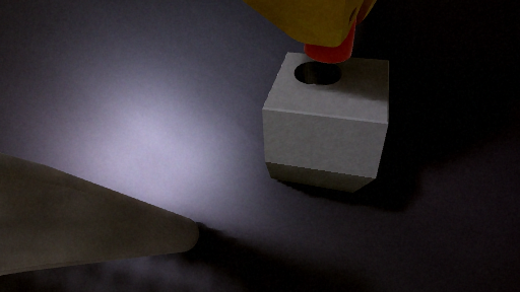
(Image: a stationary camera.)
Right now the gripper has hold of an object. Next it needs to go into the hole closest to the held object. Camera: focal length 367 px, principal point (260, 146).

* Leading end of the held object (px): (327, 52)
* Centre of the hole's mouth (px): (317, 72)
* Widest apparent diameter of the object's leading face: 48 px
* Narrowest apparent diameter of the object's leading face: 22 px
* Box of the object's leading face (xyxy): [303, 41, 351, 64]
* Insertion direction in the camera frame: [0.05, 0.75, 0.66]
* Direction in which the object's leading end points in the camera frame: [-0.03, 0.74, 0.67]
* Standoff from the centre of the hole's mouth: 10.1 mm
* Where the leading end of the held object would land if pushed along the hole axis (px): (325, 78)

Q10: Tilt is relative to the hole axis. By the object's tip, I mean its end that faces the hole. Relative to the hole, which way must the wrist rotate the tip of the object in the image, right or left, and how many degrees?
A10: Right, 4 degrees

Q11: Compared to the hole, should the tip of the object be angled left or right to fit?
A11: Right.

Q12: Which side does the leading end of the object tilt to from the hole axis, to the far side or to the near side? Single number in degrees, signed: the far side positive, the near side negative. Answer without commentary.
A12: 0

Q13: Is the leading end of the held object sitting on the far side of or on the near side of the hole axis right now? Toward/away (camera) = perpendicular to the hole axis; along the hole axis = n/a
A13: Near side

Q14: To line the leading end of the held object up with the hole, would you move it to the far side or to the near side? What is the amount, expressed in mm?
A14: 3.6 mm to the far side
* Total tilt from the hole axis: 4 degrees
